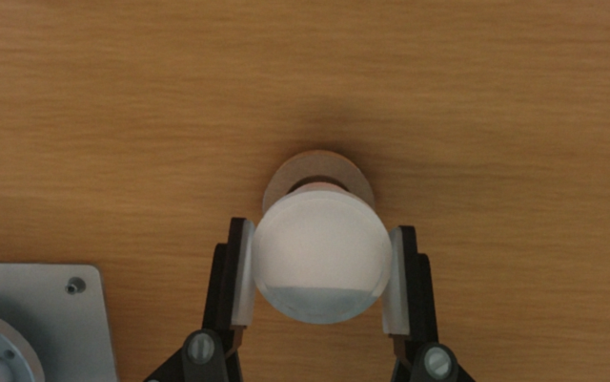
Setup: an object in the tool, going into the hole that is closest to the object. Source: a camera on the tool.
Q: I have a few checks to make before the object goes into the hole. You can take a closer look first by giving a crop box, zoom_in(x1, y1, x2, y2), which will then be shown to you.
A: zoom_in(220, 120, 410, 310)
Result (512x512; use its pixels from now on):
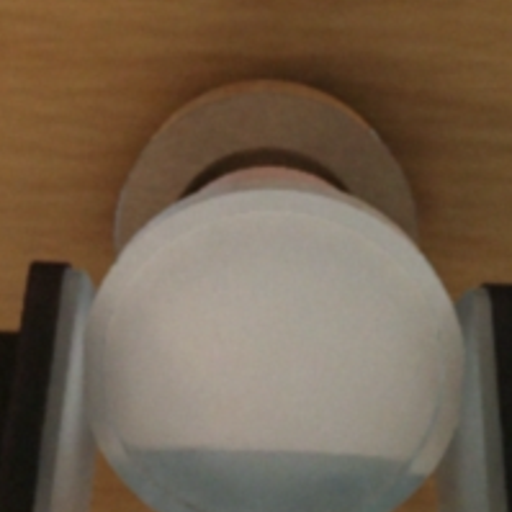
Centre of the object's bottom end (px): x=268, y=273
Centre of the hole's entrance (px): x=265, y=243
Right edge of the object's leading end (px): x=378, y=268
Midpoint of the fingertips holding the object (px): x=272, y=280
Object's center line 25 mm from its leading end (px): x=269, y=316
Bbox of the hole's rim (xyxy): [168, 147, 363, 334]
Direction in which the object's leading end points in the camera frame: [0.04, -0.21, 0.98]
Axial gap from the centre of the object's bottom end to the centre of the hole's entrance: 34 mm
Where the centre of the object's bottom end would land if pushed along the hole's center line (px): x=266, y=226
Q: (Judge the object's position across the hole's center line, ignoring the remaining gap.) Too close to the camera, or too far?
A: Too close.
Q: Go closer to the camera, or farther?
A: Farther.
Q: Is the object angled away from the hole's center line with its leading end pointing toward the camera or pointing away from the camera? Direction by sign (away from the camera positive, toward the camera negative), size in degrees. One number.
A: 1
